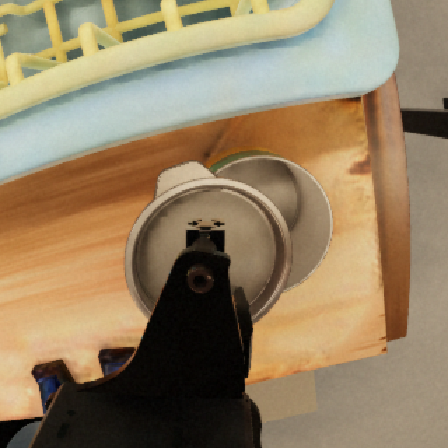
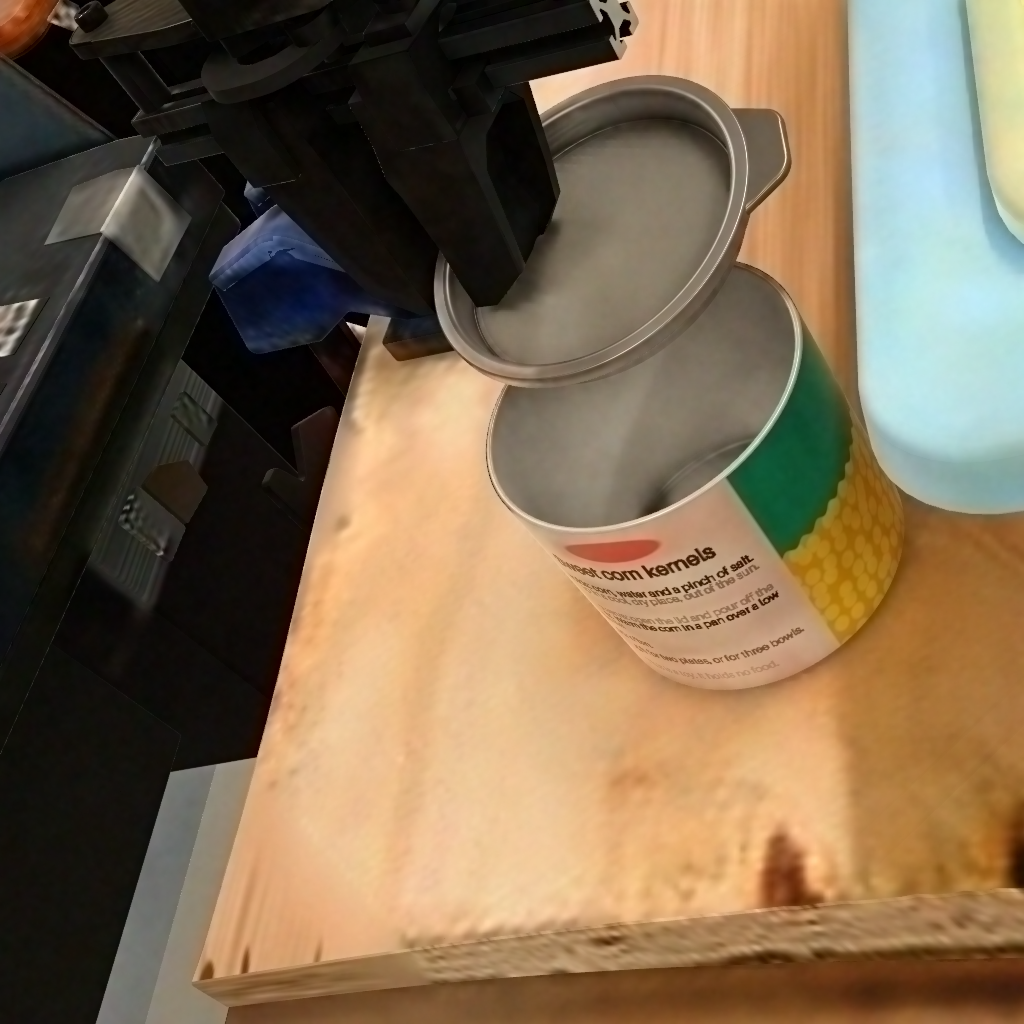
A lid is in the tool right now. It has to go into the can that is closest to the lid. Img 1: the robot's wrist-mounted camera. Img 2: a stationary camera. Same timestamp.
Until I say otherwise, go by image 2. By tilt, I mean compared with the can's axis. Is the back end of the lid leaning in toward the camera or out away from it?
toward
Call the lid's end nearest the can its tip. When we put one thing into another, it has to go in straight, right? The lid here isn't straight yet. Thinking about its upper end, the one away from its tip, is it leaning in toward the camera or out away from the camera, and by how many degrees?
In toward the camera, 8 degrees.
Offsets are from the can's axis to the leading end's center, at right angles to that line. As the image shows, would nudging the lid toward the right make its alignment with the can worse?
Yes
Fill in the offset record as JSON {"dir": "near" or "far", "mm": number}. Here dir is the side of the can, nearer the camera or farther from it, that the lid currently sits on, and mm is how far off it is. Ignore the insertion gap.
{"dir": "far", "mm": 21}
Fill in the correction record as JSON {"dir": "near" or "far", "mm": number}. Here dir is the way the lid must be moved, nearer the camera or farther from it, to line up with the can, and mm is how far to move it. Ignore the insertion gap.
{"dir": "near", "mm": 21}
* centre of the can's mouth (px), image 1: [262, 230]
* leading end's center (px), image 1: [207, 256]
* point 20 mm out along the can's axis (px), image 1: [270, 246]
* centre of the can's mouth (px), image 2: [634, 388]
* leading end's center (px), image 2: [605, 251]
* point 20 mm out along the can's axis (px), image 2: [580, 311]
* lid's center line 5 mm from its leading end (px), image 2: [591, 235]
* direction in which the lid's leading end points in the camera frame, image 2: [0.53, 0.41, 0.74]
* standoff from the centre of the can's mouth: 12 mm
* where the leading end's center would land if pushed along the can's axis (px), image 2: [635, 295]
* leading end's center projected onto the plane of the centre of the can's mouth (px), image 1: [206, 246]
